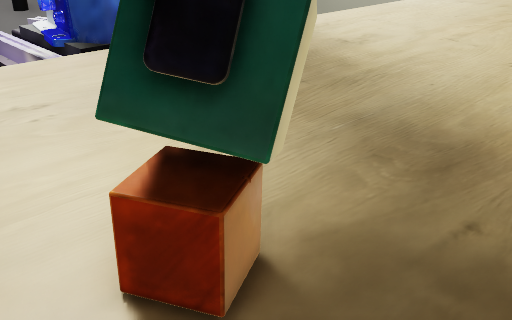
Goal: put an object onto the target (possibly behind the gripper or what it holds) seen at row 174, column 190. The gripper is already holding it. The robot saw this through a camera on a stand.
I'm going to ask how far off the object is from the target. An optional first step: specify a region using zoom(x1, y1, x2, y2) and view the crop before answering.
zoom(50, 30, 340, 320)
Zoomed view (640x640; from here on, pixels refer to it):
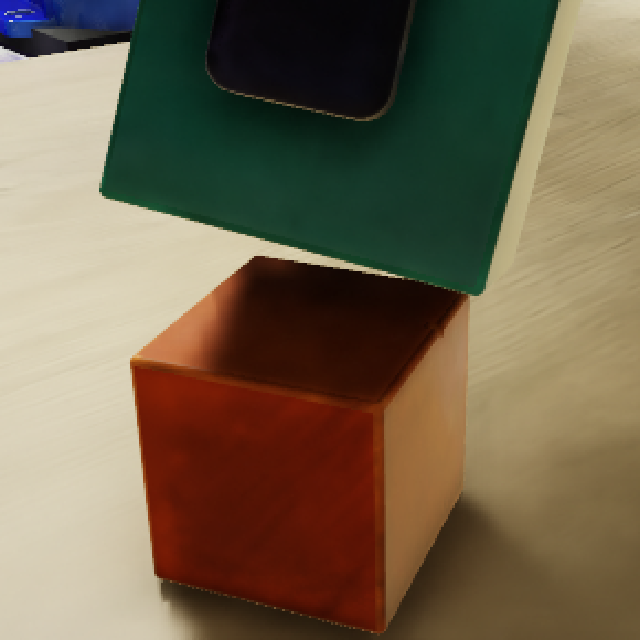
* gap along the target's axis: 13 mm
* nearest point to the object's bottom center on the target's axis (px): (305, 237)
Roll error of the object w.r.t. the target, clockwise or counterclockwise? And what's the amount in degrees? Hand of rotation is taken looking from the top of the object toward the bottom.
counterclockwise, 9°
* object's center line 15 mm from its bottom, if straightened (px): (328, 138)
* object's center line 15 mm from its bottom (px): (356, 136)
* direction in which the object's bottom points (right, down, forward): [-0.24, 0.96, 0.12]
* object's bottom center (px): (331, 237)
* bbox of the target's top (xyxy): [122, 251, 472, 407]
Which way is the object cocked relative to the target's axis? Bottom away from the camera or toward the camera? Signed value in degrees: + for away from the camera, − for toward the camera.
-17
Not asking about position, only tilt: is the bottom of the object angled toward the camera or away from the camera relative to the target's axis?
toward
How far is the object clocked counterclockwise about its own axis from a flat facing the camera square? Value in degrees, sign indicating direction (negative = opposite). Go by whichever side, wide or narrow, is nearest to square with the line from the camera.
-12
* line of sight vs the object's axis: 84°
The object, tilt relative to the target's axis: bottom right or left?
left
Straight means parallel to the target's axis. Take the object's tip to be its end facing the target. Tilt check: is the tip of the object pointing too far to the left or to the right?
left
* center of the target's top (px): (309, 318)
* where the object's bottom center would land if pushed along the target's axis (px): (335, 319)
